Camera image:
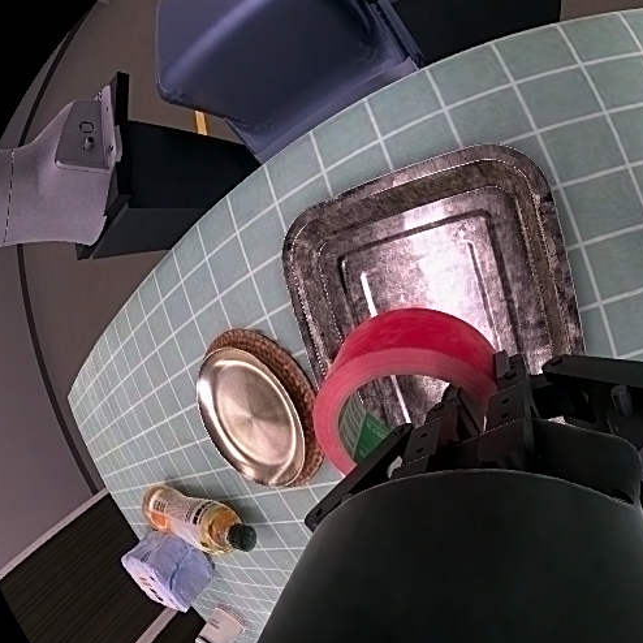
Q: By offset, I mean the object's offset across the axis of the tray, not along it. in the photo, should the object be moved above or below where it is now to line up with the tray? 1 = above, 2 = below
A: 1

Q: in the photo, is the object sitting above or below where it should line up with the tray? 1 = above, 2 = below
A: 2

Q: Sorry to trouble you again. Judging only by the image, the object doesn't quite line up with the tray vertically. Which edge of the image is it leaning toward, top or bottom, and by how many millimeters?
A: Bottom, 4.7 mm

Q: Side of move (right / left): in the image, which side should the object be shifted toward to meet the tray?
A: Right

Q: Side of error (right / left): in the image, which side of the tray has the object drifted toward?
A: Left

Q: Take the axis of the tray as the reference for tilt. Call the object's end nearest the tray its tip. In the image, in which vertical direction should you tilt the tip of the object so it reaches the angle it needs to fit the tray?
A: Down

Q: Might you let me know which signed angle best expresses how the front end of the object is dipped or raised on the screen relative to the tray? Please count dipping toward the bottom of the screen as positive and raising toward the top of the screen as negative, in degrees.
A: -14°

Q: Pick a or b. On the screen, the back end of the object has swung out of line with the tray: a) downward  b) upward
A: a

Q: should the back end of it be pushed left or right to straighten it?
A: left

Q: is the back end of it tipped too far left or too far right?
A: right

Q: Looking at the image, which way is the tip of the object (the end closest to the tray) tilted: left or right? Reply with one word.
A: left
